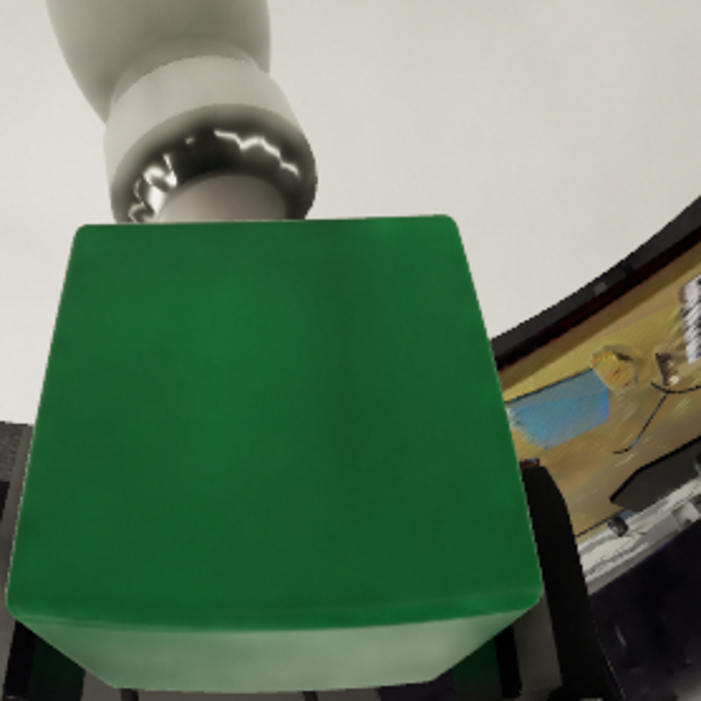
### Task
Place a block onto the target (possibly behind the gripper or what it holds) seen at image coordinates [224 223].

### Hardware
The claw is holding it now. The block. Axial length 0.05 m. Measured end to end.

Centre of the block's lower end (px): [267, 330]
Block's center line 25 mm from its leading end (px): [270, 482]
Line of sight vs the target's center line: 46.0°

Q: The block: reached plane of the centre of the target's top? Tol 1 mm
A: No
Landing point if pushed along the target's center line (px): [219, 180]

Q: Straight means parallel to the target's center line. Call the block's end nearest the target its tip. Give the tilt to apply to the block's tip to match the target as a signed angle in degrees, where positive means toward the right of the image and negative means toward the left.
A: -13.0°

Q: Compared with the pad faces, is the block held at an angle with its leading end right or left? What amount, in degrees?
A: 0.3° left

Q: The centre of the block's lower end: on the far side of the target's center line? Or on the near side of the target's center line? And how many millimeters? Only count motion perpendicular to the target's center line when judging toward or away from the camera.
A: 11.4 mm to the near side

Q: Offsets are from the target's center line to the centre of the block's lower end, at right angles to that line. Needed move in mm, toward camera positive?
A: -11.4 mm

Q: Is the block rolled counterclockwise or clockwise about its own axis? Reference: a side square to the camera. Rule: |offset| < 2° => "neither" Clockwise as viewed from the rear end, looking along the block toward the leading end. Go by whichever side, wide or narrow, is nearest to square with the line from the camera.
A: neither
